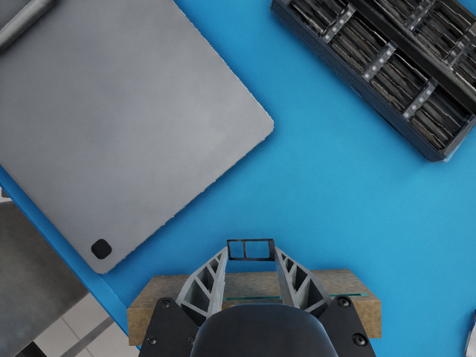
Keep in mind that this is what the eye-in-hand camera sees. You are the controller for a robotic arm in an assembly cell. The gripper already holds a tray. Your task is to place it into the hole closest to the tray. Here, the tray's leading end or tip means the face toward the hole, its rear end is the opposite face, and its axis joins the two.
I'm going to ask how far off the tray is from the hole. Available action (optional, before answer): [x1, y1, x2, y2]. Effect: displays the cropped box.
[190, 230, 290, 330]
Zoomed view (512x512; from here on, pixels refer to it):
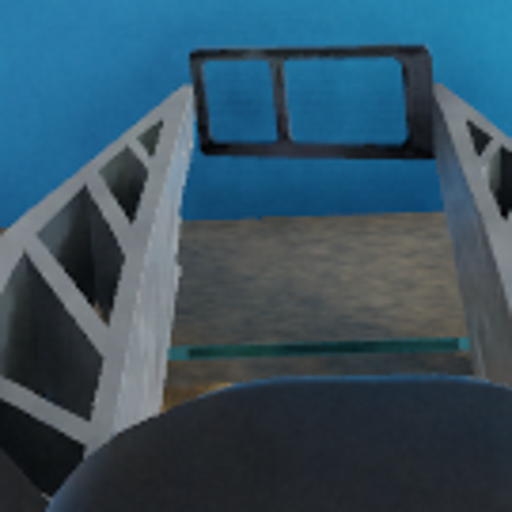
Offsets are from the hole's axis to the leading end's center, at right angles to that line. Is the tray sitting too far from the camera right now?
Yes
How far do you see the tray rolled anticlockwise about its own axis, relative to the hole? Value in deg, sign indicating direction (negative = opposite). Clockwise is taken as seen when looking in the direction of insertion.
-10
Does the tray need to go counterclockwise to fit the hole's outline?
Yes
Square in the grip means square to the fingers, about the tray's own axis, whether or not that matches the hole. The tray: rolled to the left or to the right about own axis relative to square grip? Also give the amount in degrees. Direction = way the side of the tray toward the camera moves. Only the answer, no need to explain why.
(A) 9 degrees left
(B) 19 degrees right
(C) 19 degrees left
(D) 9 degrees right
A
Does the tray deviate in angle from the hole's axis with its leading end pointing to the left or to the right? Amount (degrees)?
0 degrees
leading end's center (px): [318, 156]
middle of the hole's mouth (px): [323, 348]
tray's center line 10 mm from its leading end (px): [314, 78]
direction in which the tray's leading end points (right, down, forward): [0.05, 1.00, 0.06]
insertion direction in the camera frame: [0.04, 1.00, 0.05]
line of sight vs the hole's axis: 64 degrees
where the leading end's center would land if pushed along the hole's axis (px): [324, 300]
